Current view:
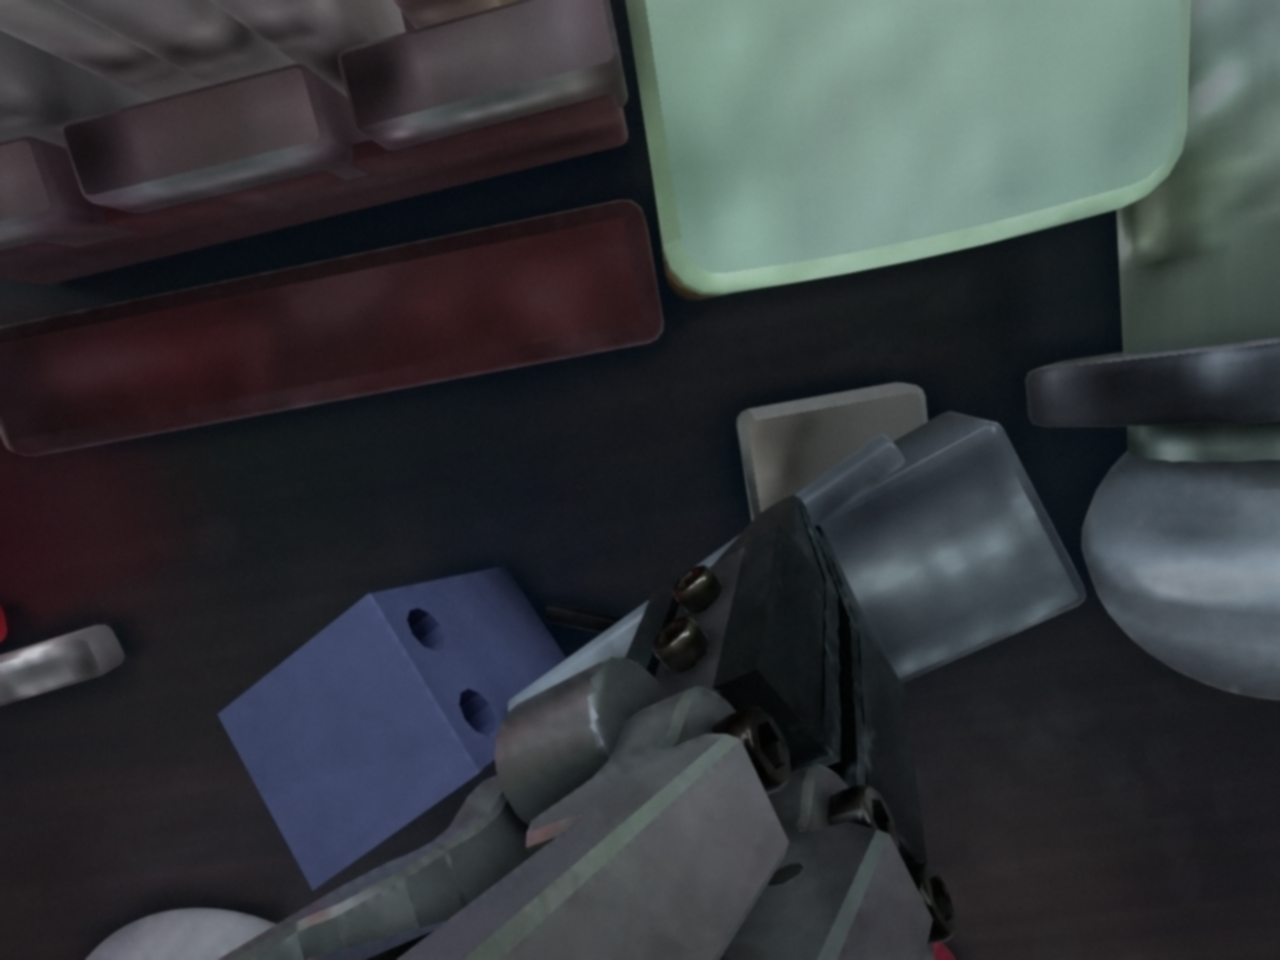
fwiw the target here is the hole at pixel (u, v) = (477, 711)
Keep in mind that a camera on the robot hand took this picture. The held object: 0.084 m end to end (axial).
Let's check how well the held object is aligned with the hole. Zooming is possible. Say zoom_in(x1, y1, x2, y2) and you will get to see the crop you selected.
zoom_in(420, 530, 680, 790)
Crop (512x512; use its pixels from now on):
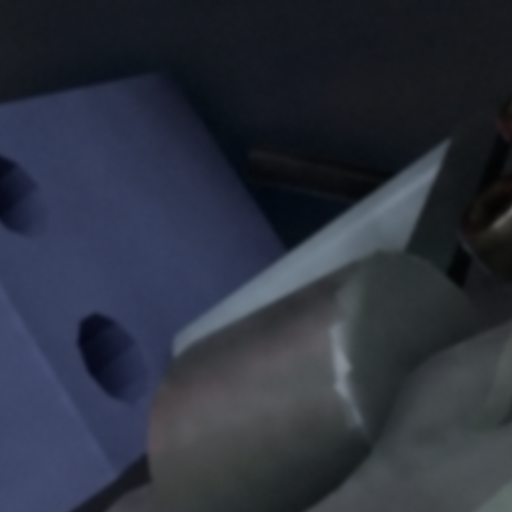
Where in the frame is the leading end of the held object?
(192, 364)
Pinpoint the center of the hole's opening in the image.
(113, 357)
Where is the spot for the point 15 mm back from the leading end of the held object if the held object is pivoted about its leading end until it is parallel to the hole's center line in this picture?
(310, 278)
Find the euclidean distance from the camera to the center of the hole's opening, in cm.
13.0 cm
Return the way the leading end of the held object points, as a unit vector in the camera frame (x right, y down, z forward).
[-0.78, 0.60, 0.18]
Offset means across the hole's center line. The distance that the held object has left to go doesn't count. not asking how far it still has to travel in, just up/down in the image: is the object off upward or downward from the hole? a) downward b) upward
a
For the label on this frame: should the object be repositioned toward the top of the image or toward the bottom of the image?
Top
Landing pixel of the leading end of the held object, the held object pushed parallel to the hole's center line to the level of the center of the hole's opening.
(174, 376)
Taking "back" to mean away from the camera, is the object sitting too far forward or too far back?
too far back
